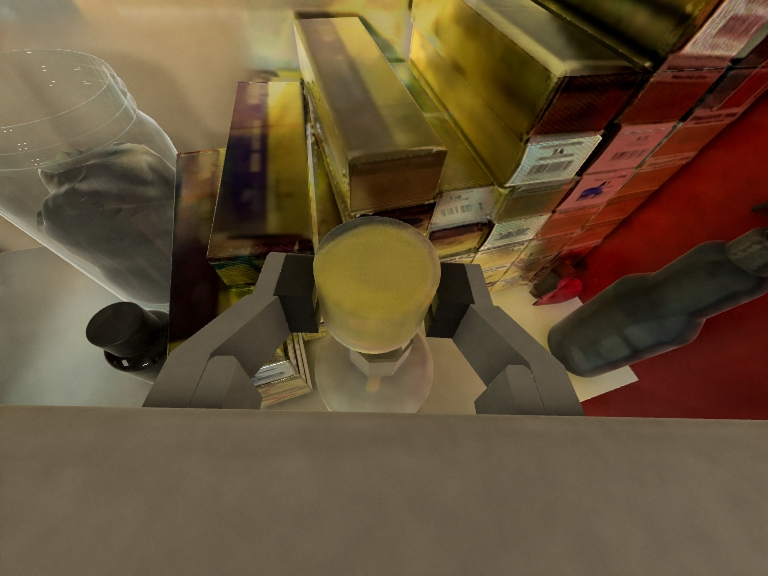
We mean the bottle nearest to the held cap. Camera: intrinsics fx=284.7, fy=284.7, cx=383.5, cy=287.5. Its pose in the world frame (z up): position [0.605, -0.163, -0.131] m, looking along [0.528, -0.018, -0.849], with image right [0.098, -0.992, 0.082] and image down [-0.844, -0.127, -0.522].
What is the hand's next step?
Shift the held cap 4.3 mm right and 2.9 mm away from the camera. Then push it straight on.

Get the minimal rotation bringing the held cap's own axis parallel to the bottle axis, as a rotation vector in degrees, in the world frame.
[0, -1, 0]

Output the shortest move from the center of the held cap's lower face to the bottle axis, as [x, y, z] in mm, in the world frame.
[2.8, -4.4, 0.0]

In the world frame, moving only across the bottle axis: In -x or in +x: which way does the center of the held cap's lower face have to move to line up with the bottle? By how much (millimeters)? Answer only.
+x, 2.8 mm

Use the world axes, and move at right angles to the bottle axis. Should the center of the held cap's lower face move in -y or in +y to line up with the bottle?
-y

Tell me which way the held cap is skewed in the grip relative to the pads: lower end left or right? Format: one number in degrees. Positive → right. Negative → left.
-0.3

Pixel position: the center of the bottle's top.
(381, 331)

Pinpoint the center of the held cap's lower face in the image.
(373, 305)

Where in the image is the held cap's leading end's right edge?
(423, 313)

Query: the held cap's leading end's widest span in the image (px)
102 px

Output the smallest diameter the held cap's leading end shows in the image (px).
89 px

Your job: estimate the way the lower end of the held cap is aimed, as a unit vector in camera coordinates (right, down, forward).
[-0.08, 0.53, 0.84]

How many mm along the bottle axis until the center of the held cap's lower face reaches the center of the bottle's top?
27.4 mm

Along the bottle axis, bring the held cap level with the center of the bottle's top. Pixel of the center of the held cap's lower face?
(369, 336)

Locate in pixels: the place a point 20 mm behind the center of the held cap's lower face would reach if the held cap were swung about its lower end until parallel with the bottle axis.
(376, 271)
